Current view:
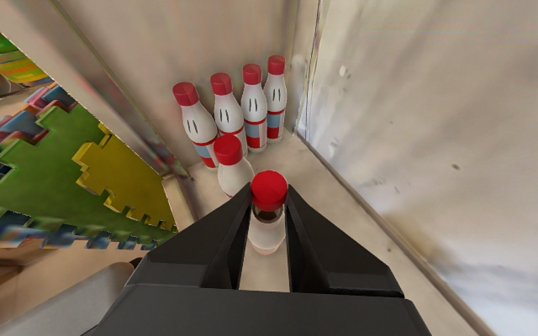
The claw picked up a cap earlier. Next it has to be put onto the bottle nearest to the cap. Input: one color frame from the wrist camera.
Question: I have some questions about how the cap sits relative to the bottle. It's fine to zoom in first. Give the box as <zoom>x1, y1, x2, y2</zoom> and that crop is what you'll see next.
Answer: <zoom>230, 140, 330, 240</zoom>
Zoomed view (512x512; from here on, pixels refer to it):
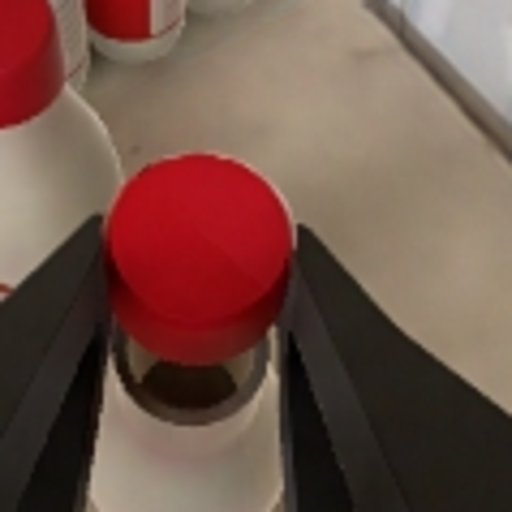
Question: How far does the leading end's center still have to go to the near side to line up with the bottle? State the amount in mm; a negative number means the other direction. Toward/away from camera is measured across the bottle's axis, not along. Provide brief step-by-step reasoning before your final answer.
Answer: Leading end at [196, 275], bottle at [191, 345]
Gap along the axis ≈ 1.6 mm
Pushed straight on, it lands at [196, 279]
Its miss has a component of 65.7 px to the far side
Scale that way ≈ 6.99 px/mm
Offset = 65.7 / 6.99 = 9.4 mm
Answer: 9.4
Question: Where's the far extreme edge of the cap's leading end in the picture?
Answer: [202, 194]
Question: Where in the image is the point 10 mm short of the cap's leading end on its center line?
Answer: [198, 246]
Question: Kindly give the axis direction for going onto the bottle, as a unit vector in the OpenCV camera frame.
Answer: [-0.03, 0.52, 0.85]
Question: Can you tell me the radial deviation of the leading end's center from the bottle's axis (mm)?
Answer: 9.4 mm
